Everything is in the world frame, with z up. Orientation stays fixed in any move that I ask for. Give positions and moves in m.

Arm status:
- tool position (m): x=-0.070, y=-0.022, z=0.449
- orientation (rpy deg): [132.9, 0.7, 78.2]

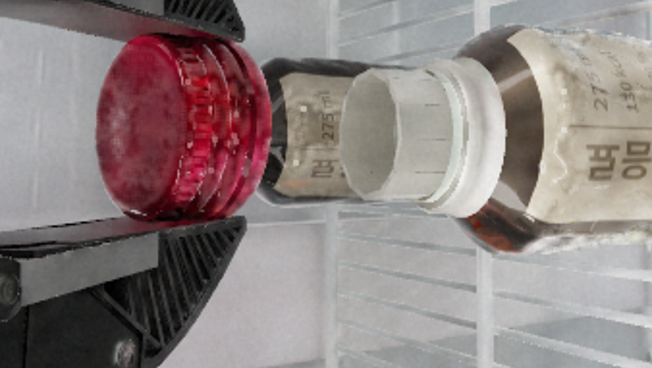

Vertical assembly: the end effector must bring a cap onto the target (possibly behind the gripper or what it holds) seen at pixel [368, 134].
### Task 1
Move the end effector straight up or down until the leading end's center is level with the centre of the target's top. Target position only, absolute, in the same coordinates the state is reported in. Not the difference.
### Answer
x=-0.070, y=-0.022, z=0.409
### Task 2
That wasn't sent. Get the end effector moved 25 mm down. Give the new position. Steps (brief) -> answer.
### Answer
Now at x=-0.070, y=-0.022, z=0.449
Move by x=0.000, y=0.000, z=-0.025
x: -0.070 + 0.000 = -0.070
y: -0.022 + 0.000 = -0.022
z: 0.449 - 0.025 = 0.424
Final answer: x=-0.070, y=-0.022, z=0.424
